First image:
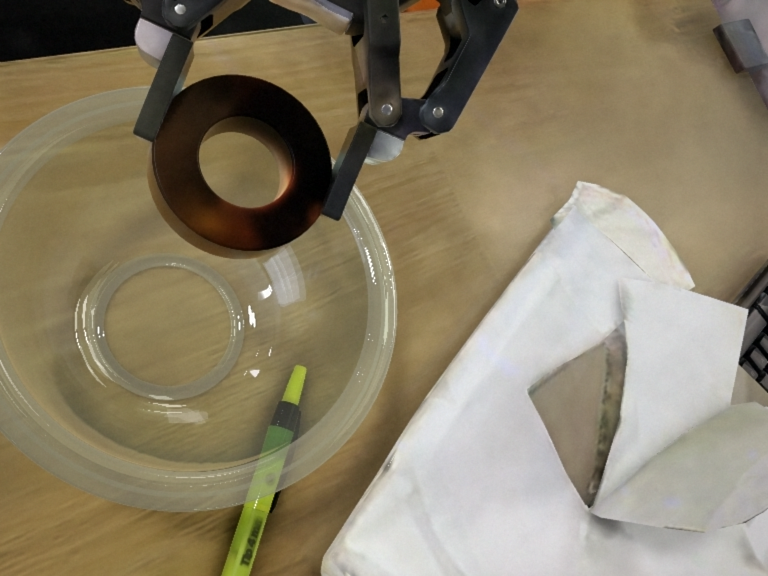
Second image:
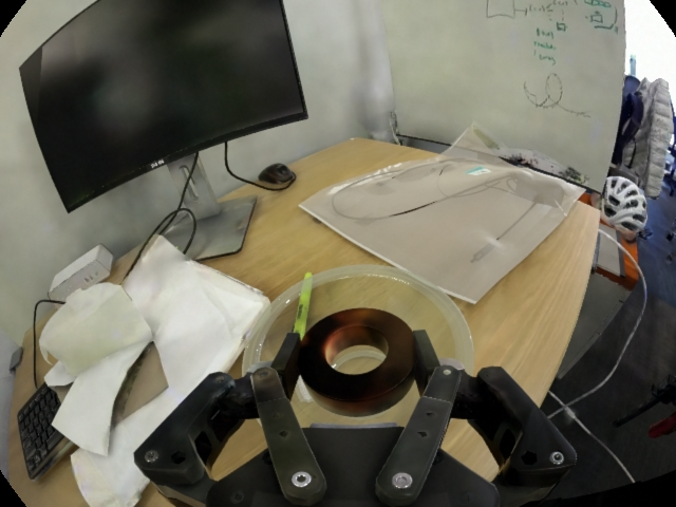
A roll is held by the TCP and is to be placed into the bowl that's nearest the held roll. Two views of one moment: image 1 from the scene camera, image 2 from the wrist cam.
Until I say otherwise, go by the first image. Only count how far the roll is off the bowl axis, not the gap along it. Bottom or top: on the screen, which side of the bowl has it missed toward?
top

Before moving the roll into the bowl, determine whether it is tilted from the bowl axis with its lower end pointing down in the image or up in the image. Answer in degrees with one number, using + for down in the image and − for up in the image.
-9

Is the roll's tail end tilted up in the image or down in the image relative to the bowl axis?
Down

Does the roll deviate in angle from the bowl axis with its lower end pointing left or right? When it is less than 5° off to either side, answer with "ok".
ok

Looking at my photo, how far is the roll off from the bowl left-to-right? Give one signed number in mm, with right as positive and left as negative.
+4 mm

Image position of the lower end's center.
(236, 175)

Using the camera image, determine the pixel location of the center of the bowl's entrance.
(202, 278)

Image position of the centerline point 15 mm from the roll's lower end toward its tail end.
(245, 164)

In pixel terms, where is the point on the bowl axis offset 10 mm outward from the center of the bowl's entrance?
(207, 271)

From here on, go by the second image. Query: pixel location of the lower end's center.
(359, 367)

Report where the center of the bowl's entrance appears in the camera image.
(356, 345)

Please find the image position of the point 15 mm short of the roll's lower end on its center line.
(356, 352)

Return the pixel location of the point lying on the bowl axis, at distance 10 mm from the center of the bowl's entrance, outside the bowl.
(354, 338)

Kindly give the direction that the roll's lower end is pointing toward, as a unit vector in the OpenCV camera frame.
[0.15, 0.85, 0.50]

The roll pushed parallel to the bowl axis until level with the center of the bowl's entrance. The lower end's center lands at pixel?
(363, 386)

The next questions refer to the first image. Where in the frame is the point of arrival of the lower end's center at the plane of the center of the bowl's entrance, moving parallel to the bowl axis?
(217, 204)
